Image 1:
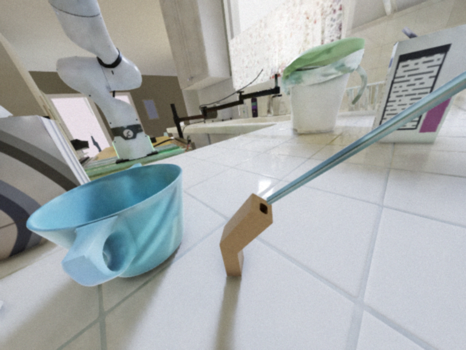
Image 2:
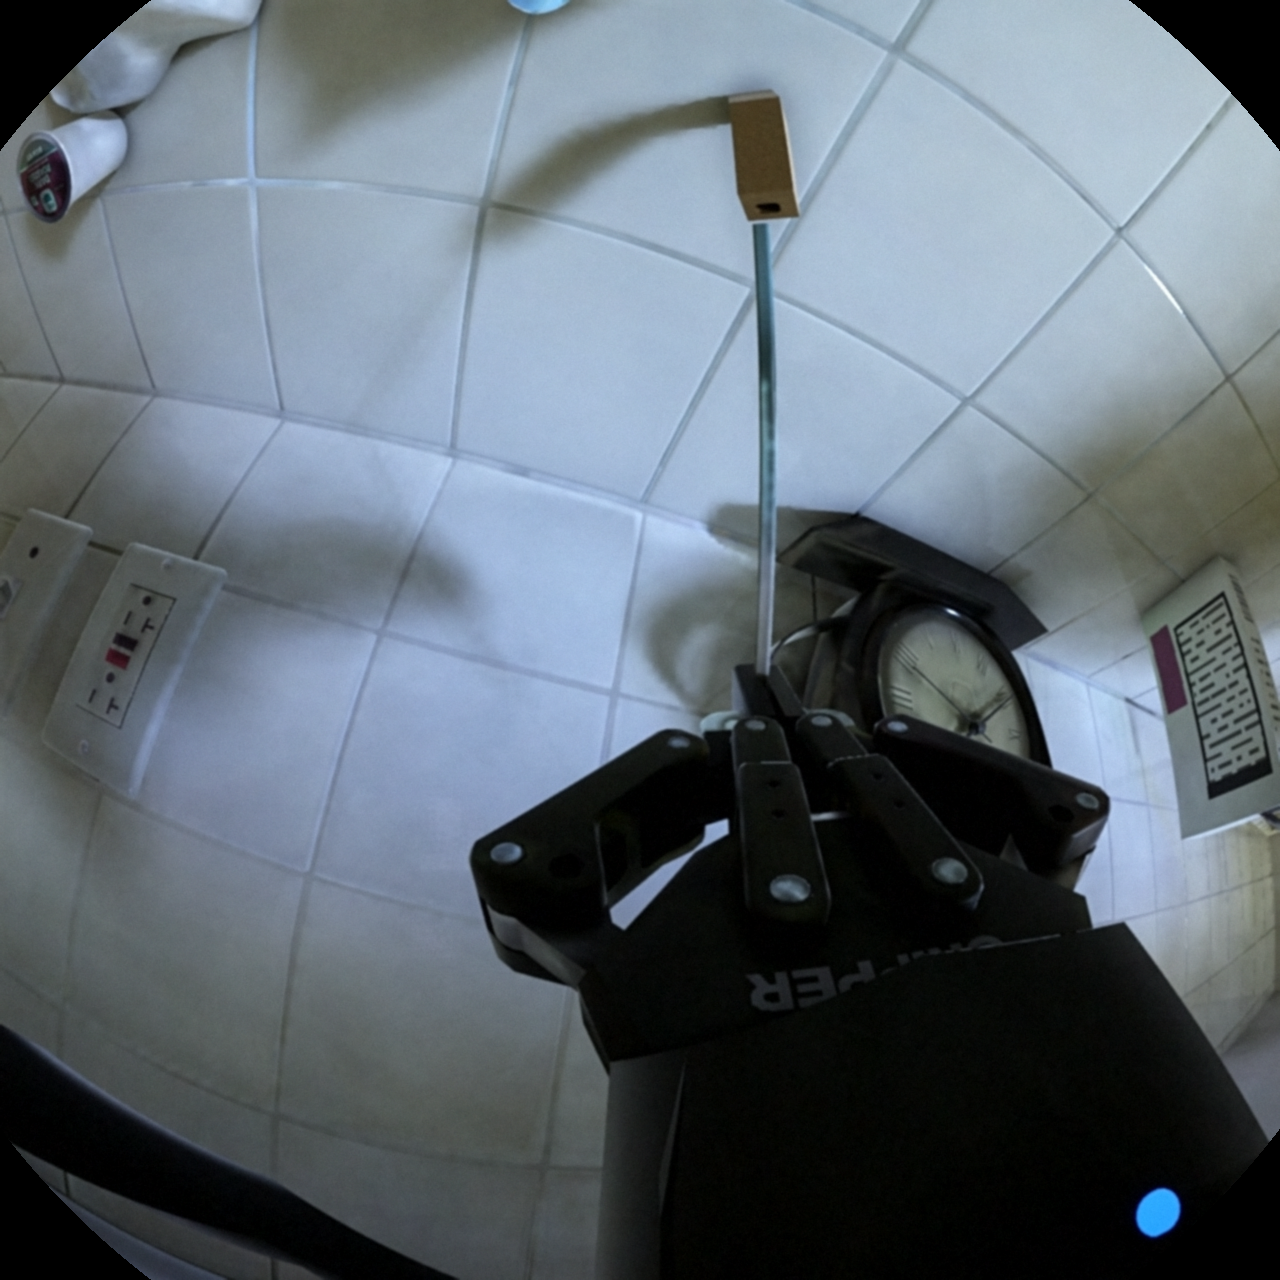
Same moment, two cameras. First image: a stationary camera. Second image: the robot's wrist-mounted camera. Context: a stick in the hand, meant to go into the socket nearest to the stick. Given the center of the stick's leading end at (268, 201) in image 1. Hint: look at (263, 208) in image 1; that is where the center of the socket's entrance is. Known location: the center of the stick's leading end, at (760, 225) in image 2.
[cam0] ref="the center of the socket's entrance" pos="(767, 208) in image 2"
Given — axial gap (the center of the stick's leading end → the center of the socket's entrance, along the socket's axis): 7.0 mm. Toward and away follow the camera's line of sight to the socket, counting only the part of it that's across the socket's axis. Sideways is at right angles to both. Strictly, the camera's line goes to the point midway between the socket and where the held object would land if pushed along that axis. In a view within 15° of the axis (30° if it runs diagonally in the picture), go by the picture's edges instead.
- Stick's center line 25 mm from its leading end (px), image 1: (314, 173)
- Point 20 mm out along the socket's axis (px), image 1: (288, 183)
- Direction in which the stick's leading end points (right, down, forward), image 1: [-0.63, 0.57, 0.53]
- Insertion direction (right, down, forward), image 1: [-0.47, 0.70, 0.53]
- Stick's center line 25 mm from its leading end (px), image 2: (765, 311)
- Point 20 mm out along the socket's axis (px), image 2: (772, 268)
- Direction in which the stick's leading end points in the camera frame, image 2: [-0.03, -0.93, -0.35]
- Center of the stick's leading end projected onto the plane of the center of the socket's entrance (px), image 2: (759, 204)
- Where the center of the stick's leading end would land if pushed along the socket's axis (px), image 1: (260, 209)

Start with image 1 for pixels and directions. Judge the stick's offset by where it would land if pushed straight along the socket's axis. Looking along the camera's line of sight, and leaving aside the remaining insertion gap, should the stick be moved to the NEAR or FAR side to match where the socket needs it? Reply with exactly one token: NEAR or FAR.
FAR

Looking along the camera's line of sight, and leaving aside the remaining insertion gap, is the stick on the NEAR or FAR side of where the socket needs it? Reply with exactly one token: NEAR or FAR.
NEAR

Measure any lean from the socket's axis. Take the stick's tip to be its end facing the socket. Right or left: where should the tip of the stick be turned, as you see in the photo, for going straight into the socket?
right

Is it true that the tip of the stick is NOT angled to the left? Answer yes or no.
no

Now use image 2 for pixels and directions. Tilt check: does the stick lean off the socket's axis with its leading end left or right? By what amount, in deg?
1° right

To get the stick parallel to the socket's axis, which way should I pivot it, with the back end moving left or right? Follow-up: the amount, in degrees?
1° right
